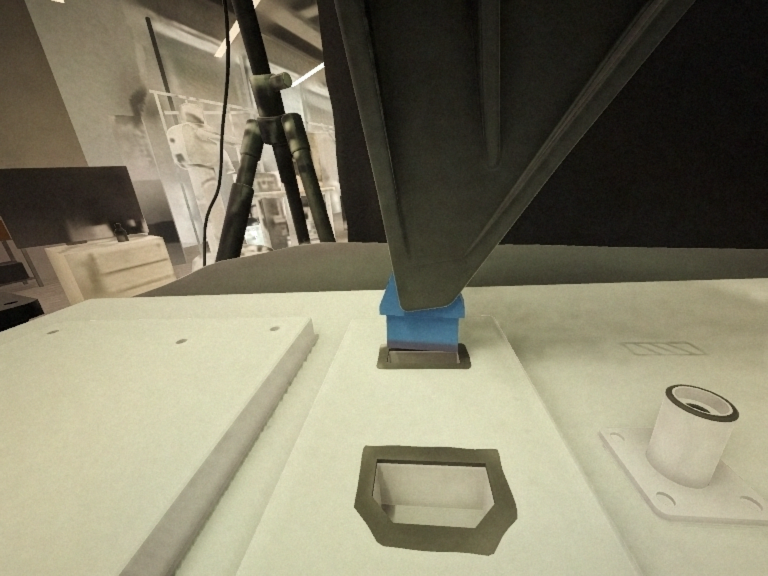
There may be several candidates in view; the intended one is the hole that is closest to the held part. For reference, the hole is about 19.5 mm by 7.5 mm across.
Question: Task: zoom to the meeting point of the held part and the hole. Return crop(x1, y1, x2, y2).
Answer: crop(380, 260, 530, 410)
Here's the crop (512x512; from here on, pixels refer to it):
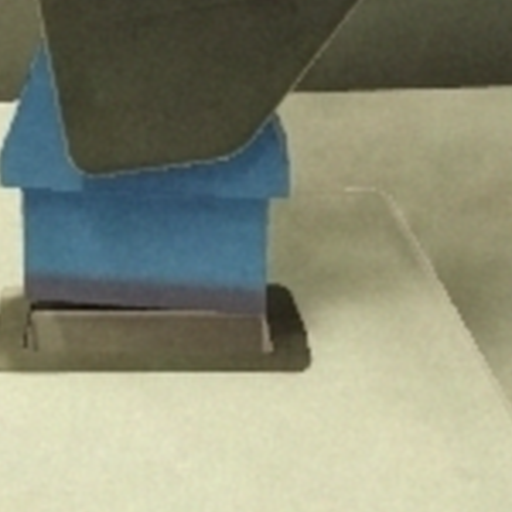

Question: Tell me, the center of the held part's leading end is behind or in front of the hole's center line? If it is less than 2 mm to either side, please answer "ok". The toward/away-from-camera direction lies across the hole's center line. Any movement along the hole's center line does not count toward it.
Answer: ok

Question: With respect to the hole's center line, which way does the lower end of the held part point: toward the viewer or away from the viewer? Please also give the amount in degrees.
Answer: toward, 9°

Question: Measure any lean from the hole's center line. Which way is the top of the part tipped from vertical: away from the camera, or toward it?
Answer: away

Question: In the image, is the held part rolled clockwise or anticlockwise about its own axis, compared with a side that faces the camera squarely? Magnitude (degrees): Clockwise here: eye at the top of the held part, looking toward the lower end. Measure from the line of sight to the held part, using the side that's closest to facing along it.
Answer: clockwise, 7°

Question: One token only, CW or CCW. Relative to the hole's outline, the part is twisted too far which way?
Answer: CW

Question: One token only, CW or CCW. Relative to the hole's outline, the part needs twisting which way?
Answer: CCW

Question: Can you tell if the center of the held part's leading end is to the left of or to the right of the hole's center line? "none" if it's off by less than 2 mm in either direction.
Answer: none

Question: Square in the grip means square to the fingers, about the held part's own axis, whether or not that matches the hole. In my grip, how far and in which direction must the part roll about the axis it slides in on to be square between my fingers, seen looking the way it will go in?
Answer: 7° counterclockwise

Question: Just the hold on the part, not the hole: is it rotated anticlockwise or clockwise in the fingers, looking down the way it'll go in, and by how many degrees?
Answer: Clockwise, 7°

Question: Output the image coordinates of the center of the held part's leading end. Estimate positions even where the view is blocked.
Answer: (146, 290)

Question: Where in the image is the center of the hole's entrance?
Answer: (146, 325)

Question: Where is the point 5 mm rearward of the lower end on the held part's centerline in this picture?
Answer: (146, 230)

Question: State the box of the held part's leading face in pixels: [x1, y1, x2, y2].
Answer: [24, 268, 266, 316]

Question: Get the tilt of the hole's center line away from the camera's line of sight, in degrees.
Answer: 57°

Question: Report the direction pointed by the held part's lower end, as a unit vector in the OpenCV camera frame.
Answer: [0.03, 0.98, 0.20]

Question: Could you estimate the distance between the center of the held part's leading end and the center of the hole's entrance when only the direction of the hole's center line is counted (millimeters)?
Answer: 3.2 mm

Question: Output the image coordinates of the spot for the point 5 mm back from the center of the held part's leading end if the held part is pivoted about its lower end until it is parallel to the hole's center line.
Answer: (144, 234)

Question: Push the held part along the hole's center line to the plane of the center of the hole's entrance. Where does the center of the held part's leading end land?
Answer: (147, 324)
